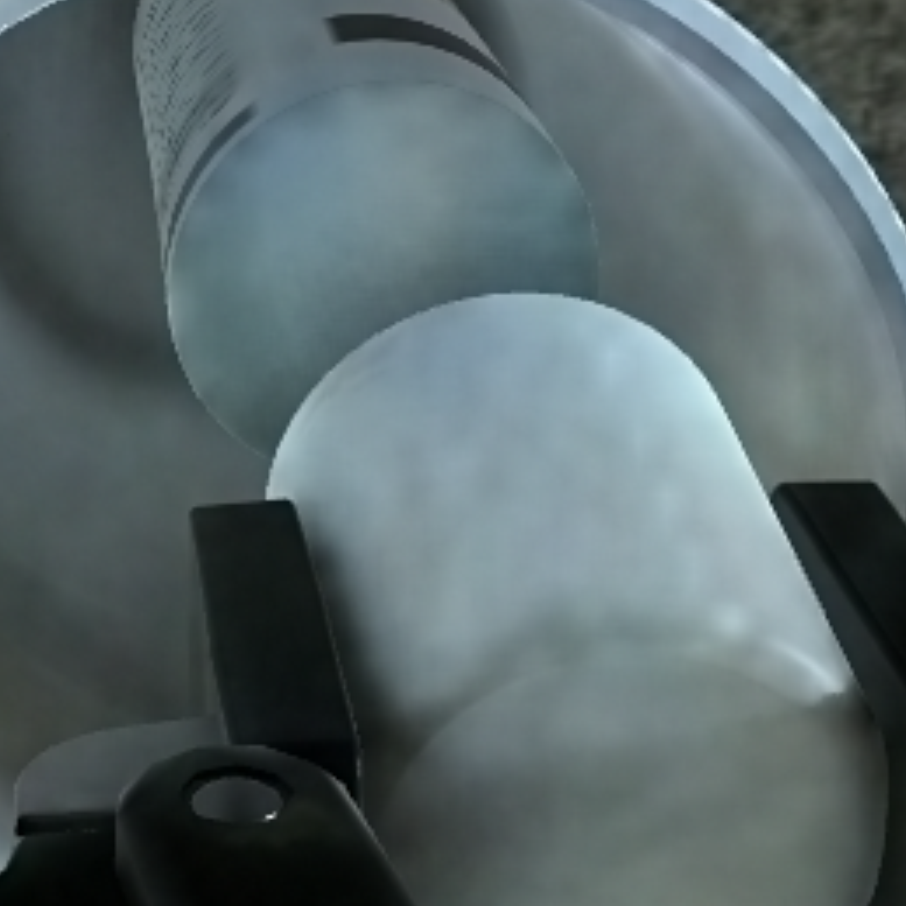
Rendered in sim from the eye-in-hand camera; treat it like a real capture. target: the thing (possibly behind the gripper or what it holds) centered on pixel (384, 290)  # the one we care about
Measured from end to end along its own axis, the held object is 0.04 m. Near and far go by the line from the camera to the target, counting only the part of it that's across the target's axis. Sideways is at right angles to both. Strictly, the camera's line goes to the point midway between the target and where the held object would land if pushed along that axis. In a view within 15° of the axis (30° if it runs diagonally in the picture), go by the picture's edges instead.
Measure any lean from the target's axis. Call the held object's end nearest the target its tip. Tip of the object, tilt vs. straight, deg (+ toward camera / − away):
6°

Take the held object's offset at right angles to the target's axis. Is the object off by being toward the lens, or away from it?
Away from the lens, 11 mm.

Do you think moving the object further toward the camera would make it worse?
No

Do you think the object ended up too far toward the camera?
No

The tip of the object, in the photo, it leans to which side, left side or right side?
right

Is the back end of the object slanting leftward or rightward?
It slants leftward.

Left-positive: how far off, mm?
-2 mm

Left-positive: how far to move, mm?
2 mm

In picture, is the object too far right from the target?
Yes
